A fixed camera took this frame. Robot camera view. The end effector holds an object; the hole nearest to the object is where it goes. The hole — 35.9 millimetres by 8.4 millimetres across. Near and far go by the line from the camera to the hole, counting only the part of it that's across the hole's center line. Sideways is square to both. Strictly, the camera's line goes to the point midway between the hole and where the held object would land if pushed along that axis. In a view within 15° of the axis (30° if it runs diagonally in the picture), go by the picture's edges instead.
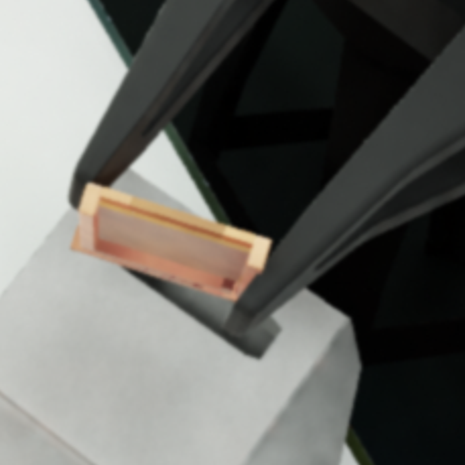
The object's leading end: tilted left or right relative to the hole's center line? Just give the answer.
Left
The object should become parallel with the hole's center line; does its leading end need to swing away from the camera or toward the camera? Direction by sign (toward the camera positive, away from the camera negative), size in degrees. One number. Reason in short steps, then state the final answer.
Leading end at (167, 267)
30 mm back along its center line: (173, 232)
If it were straight, that would be at (137, 207)
The difference has a component of 36.2 px toward the camera
At about 6.18 px/mm, that's 36.2 / 6.18 = 5.9 mm
Its tail end leans asin(5.9 / 30) = 11° that way, so its leading end points away from the camera
Answer: 11
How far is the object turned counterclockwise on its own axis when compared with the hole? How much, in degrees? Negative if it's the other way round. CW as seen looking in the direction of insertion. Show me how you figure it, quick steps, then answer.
Across its leading end, its midline runs from (74, 238) to (261, 297)
Matched to the hole, that would run from (89, 209) to (246, 327)
So it's rolled about 20° counterclockwise
Answer: 20
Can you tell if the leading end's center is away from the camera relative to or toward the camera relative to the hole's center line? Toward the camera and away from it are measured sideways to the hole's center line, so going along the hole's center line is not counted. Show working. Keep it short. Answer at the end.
Leading end at (167, 267), hole at (188, 285)
Gap along the axis ≈ 16.4 mm
Pushed straight in, it lands at (181, 296)
Its miss has a component of 6.3 px toward the camera
Scale that way ≈ 5.5 px/mm
Offset = 6.3 / 5.5 = 1.1 mm
Answer: Toward
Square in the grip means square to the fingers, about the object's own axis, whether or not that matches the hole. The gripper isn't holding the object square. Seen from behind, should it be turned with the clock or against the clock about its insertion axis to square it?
It should be turned with the clock.
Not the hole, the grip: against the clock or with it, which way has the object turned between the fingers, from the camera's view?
against
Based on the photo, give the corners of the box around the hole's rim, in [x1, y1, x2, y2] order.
[99, 216, 280, 359]
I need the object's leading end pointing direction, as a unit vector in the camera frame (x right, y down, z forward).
[0.00, 0.31, 0.95]
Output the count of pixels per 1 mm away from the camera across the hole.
5.5
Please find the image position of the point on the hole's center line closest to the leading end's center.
(174, 256)
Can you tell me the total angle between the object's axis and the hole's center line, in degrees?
13°
